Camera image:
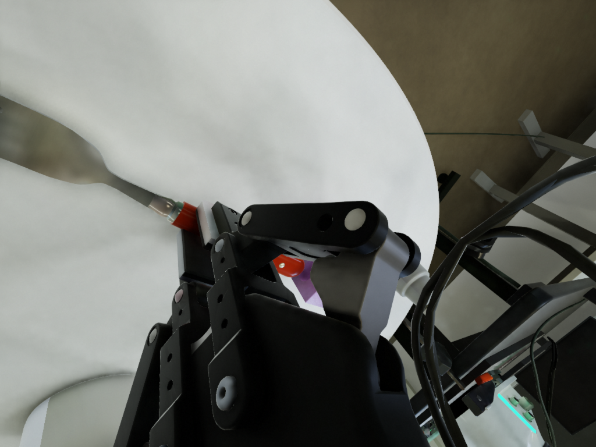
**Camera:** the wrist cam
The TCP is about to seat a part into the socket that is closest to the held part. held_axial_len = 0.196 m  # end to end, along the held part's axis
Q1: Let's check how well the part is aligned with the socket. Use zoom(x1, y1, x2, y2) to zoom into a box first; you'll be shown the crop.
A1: zoom(250, 210, 350, 310)
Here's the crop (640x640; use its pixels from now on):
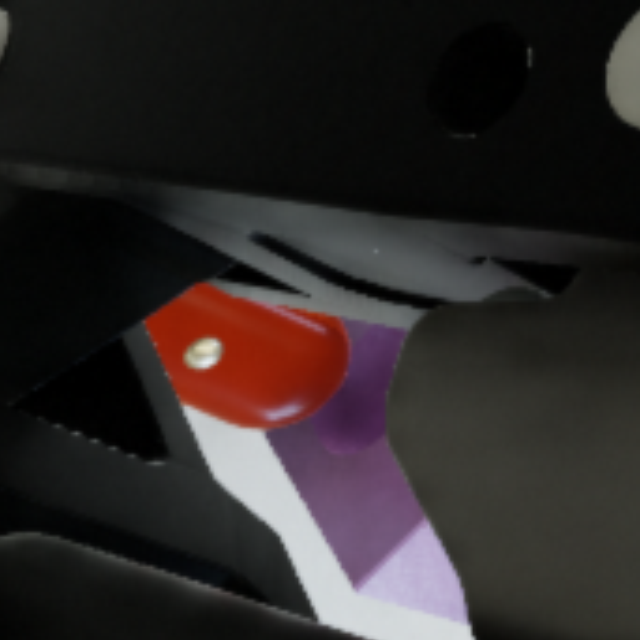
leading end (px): x=328, y=384
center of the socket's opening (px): x=379, y=378
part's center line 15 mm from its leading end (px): x=228, y=338
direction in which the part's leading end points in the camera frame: [0.71, 0.42, 0.56]
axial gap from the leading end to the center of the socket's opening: 2.4 mm
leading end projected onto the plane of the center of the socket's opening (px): x=341, y=389
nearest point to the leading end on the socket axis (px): x=366, y=373
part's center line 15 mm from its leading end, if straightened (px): x=243, y=348
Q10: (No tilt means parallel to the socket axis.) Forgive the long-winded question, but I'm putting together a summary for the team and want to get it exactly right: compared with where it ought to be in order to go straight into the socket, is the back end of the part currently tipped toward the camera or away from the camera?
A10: Away
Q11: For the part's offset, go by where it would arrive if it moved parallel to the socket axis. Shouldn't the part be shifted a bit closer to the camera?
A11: Yes
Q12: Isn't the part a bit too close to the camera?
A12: No
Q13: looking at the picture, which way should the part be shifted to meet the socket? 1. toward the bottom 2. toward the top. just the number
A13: 2
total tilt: 11°
